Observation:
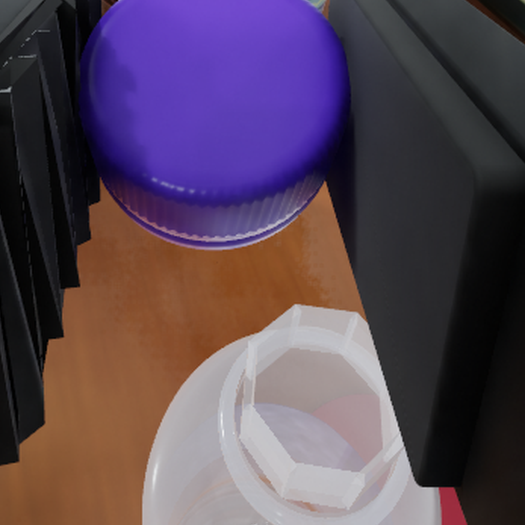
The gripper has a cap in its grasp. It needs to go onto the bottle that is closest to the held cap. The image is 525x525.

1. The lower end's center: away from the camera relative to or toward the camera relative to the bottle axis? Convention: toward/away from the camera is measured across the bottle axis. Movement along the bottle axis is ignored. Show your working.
Lower end at (212, 135), bottle at (327, 385)
Gap along the axis ≈ 33.4 mm
Pushed straight on, it lands at (209, 267)
Its miss has a component of 88.5 px away from the camera
Scale that way ≈ 6.32 px/mm
Offset = 88.5 / 6.32 = 14.0 mm
Answer: Away
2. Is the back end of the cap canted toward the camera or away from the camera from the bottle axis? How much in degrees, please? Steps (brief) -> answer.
If it were straight, the cap would be seen about 41° from end-on
It's seen about 26° from end-on
Its back end leans 41 - 26 = 15° toward the camera, so its lower end points away from the camera
Answer: Toward, 15°
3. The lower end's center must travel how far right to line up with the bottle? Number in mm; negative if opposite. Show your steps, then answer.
Lower end at (212, 135), bottle at (327, 385)
Gap along the axis ≈ 33.4 mm
Pushed straight on, it lands at (209, 267)
Its miss has a component of 134.4 px left
Scale that way ≈ 6.6 px/mm
Offset = 134.4 / 6.6 = 20.4 mm
Answer: 20.4
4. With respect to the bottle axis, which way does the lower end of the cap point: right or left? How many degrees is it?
Left, 3°
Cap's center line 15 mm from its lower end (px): (214, 73)
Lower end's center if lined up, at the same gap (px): (370, 265)
